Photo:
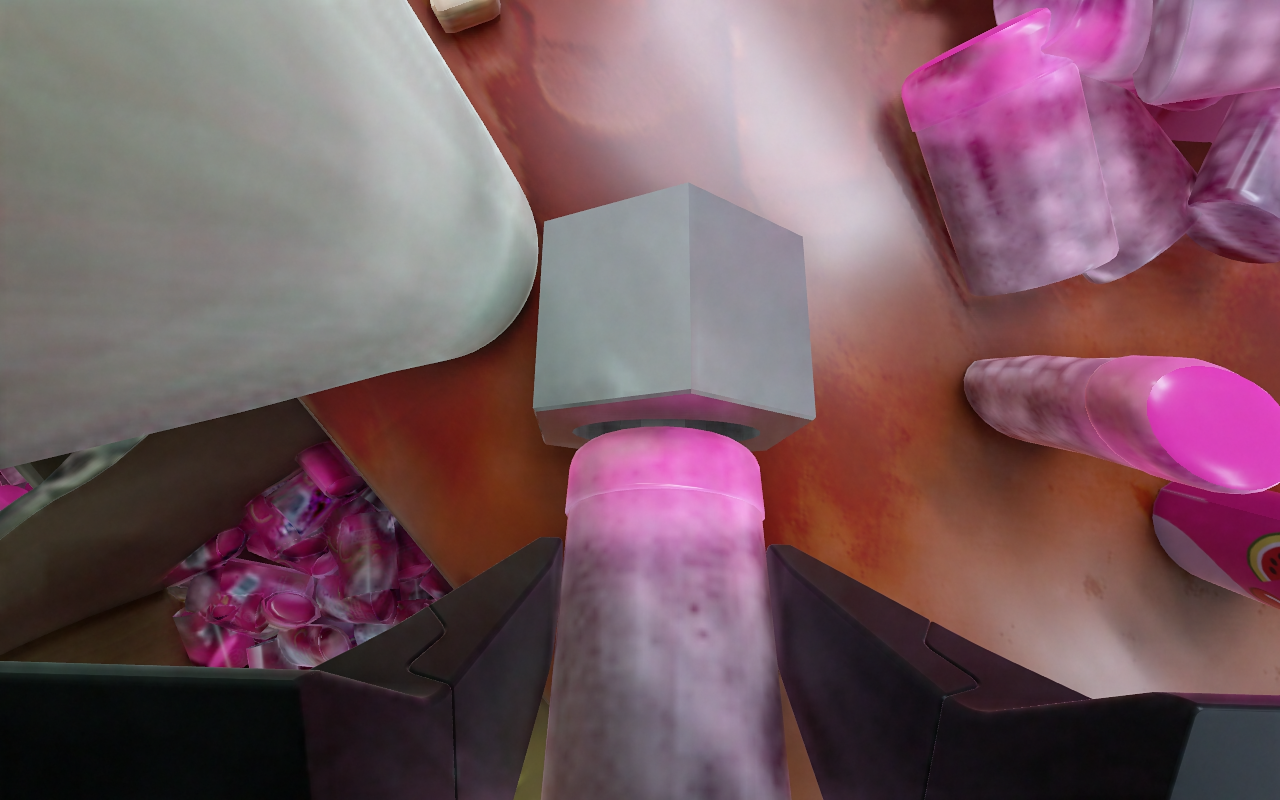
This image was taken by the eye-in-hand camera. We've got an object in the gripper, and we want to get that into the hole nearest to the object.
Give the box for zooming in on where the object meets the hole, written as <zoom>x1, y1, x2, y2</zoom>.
<zoom>380, 230, 950, 800</zoom>
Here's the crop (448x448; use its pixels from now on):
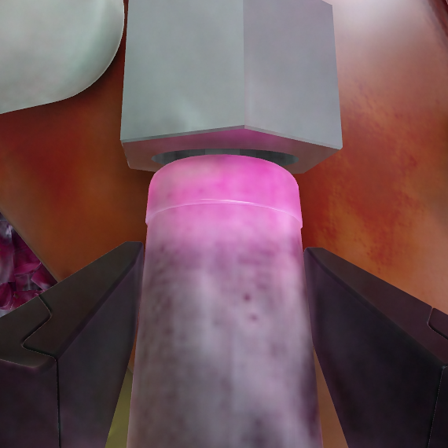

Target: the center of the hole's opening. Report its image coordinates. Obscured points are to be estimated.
(225, 160)

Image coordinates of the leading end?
(223, 172)

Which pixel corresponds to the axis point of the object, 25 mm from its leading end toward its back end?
(224, 267)

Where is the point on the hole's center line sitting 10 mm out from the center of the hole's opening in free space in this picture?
(225, 196)

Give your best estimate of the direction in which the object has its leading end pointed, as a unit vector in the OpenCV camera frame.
[0.02, -0.80, 0.59]

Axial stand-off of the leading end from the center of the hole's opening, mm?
4.9 mm

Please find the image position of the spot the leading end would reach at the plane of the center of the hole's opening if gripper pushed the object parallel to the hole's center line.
(223, 154)

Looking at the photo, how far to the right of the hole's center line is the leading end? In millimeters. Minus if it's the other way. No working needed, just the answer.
-0.4

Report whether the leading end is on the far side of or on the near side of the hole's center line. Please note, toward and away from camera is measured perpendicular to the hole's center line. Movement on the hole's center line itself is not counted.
near side

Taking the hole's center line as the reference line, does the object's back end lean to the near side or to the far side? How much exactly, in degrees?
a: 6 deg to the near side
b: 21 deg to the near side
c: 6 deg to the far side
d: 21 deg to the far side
b

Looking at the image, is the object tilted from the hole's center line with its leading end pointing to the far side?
yes
